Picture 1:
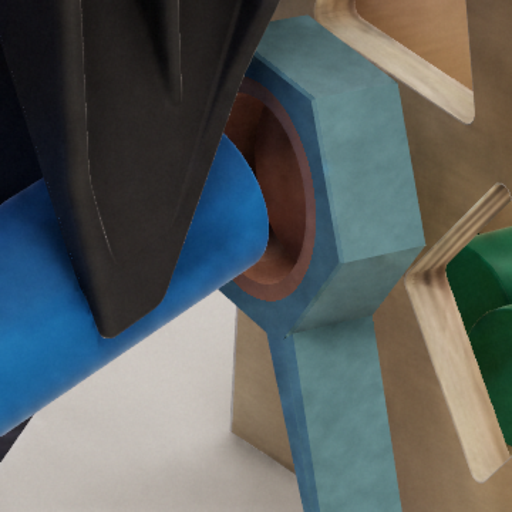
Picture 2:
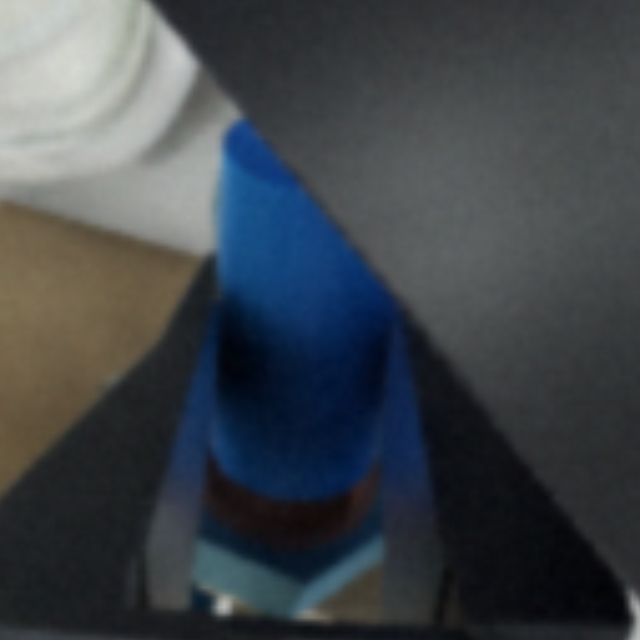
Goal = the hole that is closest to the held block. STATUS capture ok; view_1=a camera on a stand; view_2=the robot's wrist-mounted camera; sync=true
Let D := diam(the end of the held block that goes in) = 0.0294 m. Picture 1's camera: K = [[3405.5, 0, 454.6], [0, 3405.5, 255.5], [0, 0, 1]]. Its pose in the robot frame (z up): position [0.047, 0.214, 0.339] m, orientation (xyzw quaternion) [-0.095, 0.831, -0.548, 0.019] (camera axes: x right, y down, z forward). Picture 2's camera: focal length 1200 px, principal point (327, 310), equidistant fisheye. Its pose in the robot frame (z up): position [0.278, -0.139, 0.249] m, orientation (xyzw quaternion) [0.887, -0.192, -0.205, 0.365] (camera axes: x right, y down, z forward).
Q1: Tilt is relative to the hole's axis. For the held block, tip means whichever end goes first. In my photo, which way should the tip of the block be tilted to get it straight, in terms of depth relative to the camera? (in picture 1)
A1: Toward the camera
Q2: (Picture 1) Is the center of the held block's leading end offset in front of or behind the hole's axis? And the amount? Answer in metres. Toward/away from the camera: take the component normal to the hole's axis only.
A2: In front, 0.0002 m
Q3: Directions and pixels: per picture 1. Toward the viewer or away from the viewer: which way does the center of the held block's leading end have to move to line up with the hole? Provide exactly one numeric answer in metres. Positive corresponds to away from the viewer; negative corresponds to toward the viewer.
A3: 0.0002
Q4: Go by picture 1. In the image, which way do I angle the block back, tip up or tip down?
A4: Tip down
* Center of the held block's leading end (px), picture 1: (204, 186)
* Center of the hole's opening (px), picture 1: (252, 188)
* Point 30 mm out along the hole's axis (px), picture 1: (89, 221)
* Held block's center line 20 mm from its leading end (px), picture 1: (112, 245)
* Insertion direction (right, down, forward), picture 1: [0.81, -0.18, 0.56]
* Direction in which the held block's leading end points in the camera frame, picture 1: [0.67, -0.47, 0.57]
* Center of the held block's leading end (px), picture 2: (294, 445)
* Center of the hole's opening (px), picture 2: (283, 461)
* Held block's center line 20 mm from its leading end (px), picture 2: (302, 356)
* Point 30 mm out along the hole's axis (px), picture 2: (319, 369)
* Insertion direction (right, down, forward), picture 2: [-0.23, 0.61, 0.76]
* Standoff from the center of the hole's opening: 0.0087 m
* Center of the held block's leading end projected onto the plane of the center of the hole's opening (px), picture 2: (284, 469)
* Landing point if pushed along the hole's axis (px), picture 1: (250, 177)
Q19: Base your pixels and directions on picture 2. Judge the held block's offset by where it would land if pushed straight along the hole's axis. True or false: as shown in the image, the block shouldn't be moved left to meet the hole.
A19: False
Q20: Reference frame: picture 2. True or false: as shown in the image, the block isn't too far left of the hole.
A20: True
